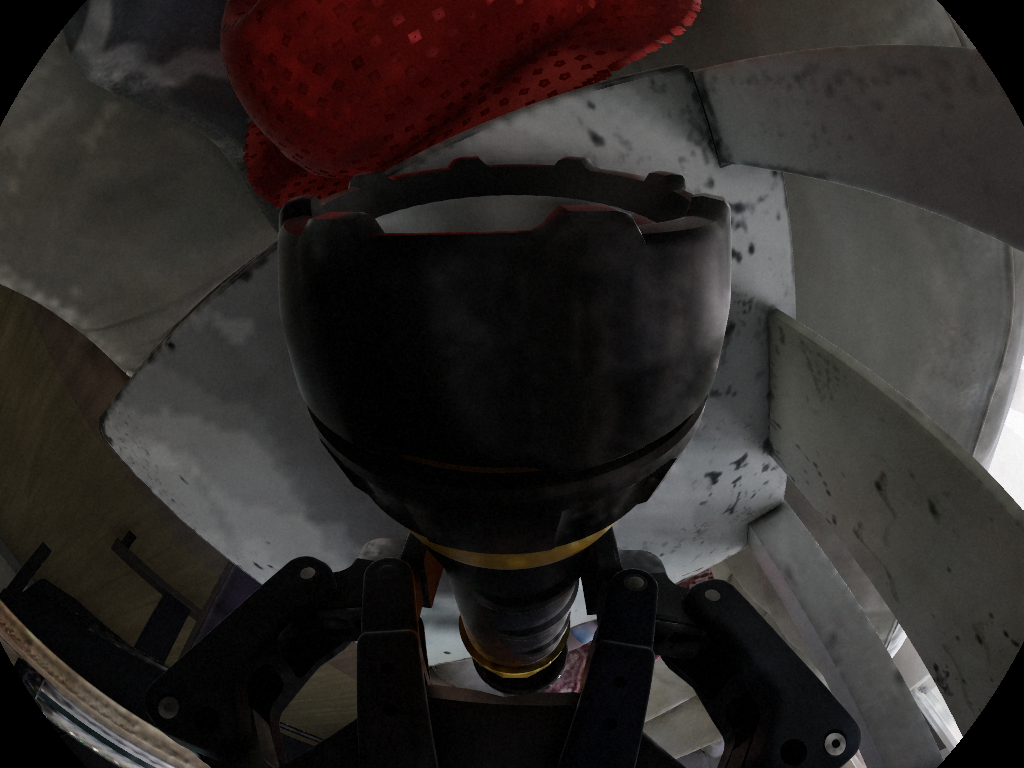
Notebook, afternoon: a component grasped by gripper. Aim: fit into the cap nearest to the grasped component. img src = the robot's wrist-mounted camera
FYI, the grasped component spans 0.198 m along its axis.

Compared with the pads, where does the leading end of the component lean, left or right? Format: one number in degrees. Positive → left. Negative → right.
-2
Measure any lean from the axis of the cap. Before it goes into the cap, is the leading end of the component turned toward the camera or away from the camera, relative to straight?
away
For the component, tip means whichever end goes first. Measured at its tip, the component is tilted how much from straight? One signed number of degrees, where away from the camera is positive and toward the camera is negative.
+3°
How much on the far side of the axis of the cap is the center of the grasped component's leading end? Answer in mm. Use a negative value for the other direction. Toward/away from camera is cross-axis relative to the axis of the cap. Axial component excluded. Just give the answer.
2
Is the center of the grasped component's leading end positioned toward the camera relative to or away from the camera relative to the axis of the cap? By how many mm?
2 mm away
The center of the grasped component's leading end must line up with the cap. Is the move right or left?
Right
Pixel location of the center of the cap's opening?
(519, 650)
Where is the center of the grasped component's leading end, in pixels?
(515, 636)
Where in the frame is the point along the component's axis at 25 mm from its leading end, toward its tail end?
(514, 622)
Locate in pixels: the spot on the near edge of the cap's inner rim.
(520, 690)
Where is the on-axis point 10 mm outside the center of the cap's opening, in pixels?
(520, 645)
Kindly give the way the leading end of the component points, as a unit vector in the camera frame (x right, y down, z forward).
[0.02, 0.79, 0.61]
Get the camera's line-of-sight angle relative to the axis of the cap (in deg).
17
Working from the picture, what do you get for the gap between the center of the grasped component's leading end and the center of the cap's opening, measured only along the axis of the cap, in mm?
19
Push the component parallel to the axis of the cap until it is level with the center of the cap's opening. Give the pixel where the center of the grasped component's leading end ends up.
(515, 647)
